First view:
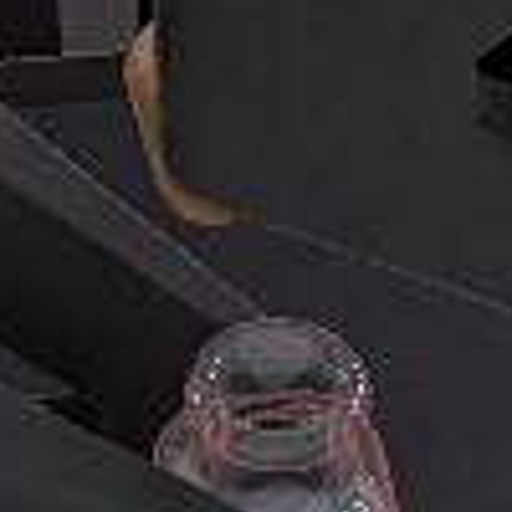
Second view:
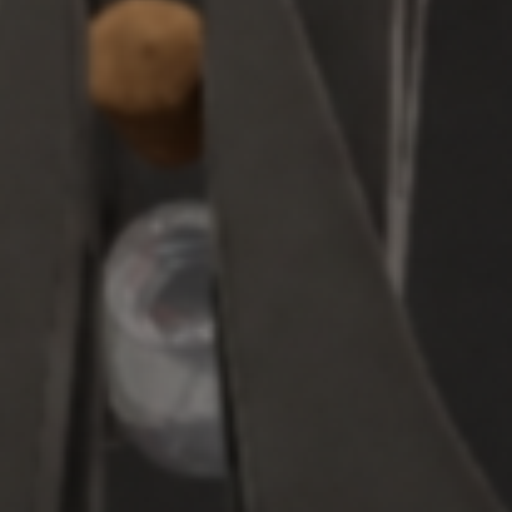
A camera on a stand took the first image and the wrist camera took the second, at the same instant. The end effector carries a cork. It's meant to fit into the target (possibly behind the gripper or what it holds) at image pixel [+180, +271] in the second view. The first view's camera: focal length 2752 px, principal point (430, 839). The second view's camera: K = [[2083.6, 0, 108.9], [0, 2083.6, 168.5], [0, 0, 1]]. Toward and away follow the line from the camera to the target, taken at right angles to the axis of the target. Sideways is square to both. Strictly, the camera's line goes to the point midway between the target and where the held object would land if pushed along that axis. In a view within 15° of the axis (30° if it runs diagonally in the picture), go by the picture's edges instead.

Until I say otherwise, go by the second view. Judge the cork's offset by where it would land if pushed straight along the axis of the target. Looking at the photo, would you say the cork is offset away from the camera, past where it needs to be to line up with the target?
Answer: Yes
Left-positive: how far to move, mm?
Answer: 3.4 mm
